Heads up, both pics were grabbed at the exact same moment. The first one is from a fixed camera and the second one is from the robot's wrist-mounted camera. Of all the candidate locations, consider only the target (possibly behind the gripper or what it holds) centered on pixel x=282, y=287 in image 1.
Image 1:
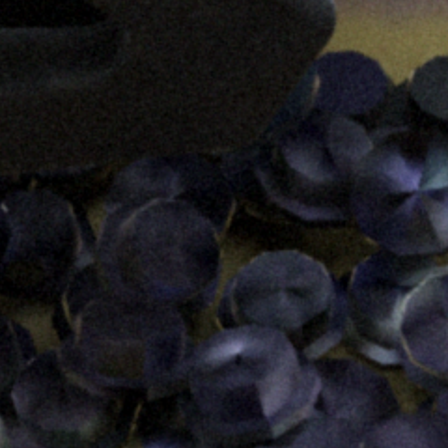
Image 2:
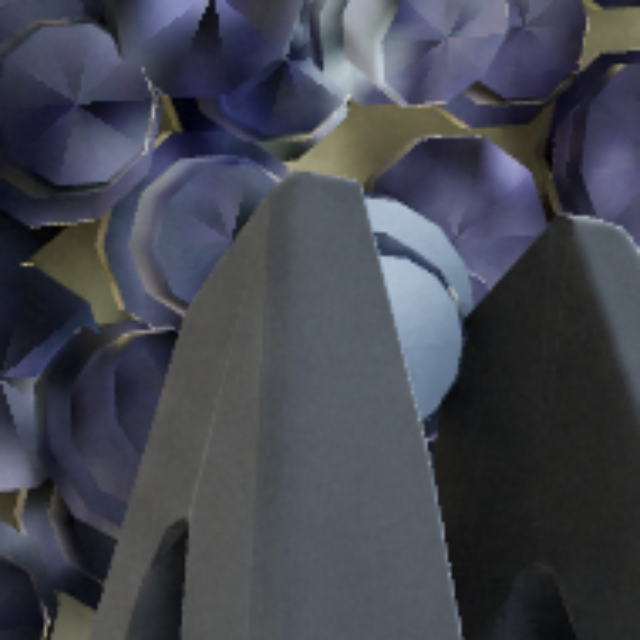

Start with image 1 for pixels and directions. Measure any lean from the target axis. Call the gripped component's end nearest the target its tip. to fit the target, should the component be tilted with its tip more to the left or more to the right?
left

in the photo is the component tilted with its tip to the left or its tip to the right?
right

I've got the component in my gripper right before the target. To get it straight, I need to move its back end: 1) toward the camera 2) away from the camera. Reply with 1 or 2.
1

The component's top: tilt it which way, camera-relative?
Toward the camera.

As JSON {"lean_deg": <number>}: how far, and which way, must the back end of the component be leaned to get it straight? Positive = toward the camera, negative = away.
{"lean_deg": 4}

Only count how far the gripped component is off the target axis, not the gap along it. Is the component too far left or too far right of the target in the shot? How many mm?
Left, 3 mm

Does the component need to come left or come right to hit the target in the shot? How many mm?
Right, 3 mm

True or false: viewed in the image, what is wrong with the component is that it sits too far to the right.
False

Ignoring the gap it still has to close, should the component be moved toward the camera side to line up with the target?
Yes

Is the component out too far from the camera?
Yes
